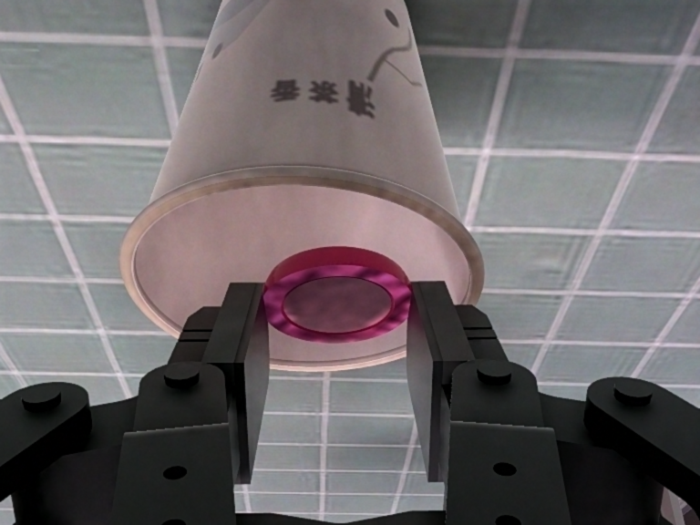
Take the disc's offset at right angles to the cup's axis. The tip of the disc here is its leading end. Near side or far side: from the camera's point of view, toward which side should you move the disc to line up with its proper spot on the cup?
Far side
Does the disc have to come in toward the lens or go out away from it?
out
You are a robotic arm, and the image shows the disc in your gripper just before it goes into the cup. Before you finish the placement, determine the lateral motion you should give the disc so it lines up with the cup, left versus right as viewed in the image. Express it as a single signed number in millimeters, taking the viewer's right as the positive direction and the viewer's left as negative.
-6.7 mm
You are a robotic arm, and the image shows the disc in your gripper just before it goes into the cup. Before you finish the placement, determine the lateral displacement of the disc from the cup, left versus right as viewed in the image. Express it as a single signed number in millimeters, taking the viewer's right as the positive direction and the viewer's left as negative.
+6.7 mm
